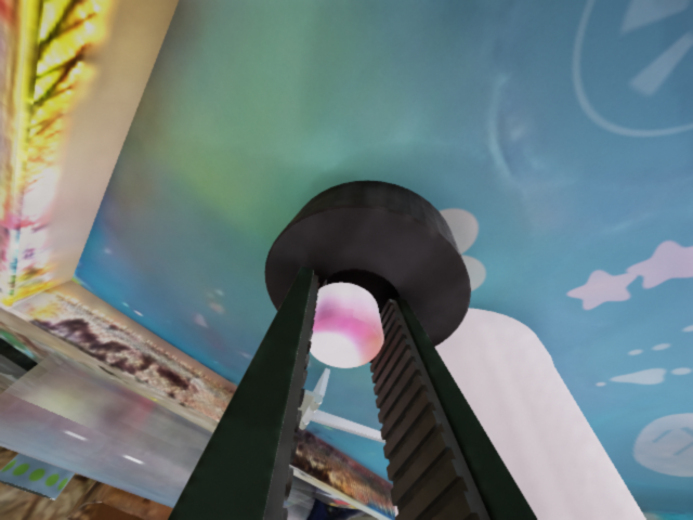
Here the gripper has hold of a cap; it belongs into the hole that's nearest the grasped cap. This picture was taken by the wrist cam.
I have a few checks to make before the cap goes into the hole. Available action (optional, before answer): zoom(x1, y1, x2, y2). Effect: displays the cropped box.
zoom(290, 220, 450, 380)
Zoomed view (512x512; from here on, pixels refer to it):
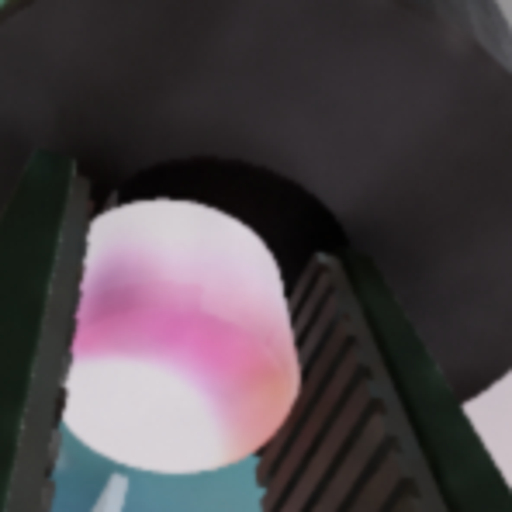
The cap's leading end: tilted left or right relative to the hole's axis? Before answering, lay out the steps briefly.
Leading end at (170, 292)
10 mm back along its center line: (169, 354)
If it were straight, that would be at (153, 359)
The difference has a component of 14.9 px right
At about 9.11 px/mm, that's 14.9 / 9.11 = 1.6 mm
Its tail end leans asin(1.6 / 10) = 9° that way, so its leading end points left
=> left
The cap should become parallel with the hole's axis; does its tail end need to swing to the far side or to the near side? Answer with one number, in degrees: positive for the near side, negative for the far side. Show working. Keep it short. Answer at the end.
Leading end at (170, 292)
10 mm back along its center line: (169, 354)
If it were straight, that would be at (153, 359)
The difference has a component of 7.4 px to the near side
At about 5.72 px/mm, that's 7.4 / 5.72 = 1.3 mm
Its tail end leans asin(1.3 / 10) = 7° that way, so its leading end points to the far side
=> -7
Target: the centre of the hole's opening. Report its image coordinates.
(223, 260)
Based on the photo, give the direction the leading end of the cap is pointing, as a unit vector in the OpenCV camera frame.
[0.00, -0.48, 0.88]
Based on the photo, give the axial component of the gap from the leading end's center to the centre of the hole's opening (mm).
6.5
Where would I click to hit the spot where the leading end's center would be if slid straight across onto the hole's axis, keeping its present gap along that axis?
(216, 298)
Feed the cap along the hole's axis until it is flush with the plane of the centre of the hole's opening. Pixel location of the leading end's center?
(180, 254)
